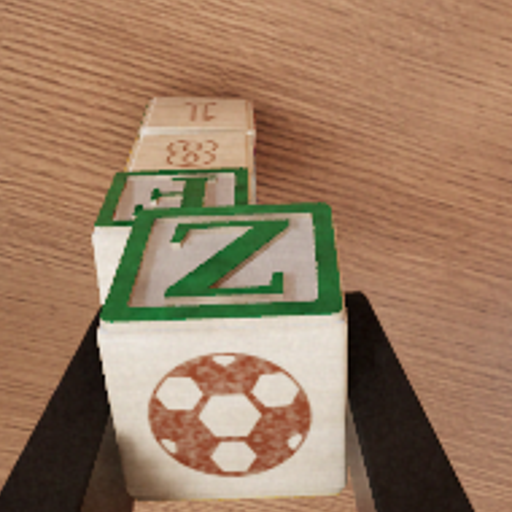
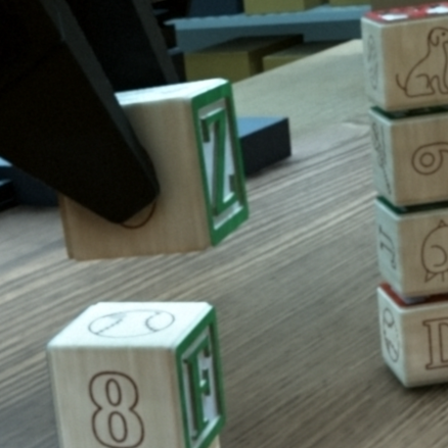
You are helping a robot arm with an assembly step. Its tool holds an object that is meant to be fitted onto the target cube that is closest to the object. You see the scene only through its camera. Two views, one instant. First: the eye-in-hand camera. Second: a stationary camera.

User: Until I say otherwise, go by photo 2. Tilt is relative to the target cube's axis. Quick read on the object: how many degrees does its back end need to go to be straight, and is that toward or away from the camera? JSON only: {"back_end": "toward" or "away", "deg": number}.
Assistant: {"back_end": "toward", "deg": 5}
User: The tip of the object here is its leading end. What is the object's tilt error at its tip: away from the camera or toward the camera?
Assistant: The tip is off by 5° toward the camera.
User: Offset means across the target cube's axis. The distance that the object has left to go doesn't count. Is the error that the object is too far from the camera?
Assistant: No
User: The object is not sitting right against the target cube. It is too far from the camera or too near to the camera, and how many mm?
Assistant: Too near to the camera, by 16.6 mm.
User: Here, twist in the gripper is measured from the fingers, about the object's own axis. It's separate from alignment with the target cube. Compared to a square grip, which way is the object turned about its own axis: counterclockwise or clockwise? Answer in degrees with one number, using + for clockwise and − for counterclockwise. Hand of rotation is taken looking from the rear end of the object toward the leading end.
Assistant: 1
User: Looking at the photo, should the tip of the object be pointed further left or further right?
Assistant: It should be pointed further left.
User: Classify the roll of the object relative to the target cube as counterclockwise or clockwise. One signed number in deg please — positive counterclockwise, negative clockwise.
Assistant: 2
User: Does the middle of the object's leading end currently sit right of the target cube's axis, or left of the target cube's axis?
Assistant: right
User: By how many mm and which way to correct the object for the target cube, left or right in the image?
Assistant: 8.4 mm left
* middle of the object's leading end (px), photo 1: [241, 287]
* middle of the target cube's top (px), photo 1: [177, 295]
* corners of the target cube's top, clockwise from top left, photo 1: [89, 228], [252, 221], [257, 356], [107, 364]
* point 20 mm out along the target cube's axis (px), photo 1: [170, 356]
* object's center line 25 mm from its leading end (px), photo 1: [231, 392]
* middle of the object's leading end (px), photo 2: [161, 240]
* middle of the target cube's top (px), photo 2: [131, 322]
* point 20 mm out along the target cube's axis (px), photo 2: [120, 234]
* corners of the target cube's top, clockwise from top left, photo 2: [42, 345], [93, 300], [215, 299], [174, 346]
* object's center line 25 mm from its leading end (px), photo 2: [143, 118]
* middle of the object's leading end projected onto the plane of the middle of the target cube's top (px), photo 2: [173, 342]
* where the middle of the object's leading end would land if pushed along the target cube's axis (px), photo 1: [239, 227]
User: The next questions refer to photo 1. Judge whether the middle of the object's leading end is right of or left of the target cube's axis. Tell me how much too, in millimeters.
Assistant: right, 10.9 mm
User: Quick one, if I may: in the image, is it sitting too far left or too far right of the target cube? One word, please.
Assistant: right
